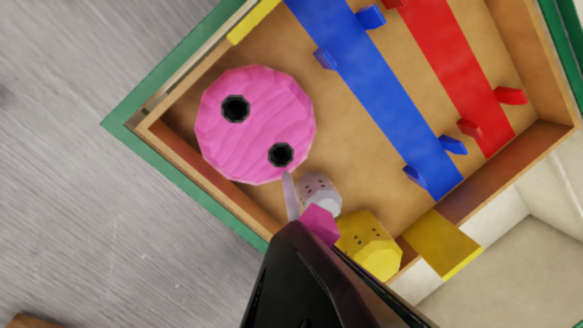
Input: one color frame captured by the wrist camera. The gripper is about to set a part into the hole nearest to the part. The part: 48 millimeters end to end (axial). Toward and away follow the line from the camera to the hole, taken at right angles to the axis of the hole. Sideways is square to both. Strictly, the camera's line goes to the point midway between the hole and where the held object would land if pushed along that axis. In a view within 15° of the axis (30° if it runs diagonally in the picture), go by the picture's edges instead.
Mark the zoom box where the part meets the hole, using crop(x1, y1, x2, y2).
crop(240, 120, 340, 220)
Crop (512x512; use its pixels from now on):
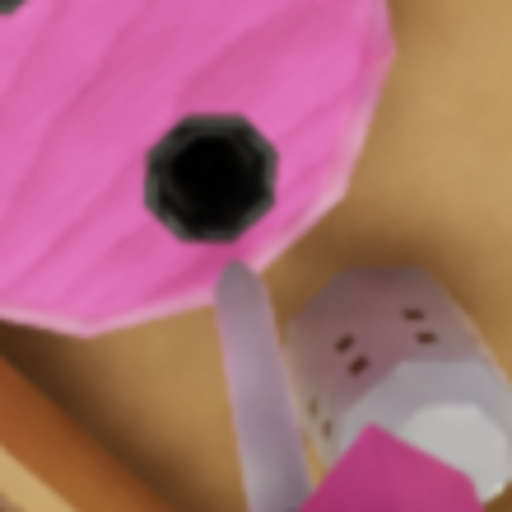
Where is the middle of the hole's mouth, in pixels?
(211, 179)
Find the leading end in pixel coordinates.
(234, 268)
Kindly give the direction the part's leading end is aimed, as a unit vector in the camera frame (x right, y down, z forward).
[-0.11, -0.44, 0.89]
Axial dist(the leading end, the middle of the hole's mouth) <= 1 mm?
Yes
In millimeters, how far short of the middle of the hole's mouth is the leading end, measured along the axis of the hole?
0.4 mm
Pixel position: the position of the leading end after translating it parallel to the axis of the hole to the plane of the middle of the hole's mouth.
(233, 266)
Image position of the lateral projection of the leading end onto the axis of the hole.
(212, 181)
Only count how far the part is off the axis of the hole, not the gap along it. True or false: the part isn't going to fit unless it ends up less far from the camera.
True
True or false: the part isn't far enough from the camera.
False
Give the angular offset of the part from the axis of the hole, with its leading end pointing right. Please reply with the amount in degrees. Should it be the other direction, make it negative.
7
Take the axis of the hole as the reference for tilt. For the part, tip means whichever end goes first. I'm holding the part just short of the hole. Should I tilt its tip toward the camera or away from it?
Away from the camera.
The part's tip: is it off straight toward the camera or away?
Toward, by 3°.
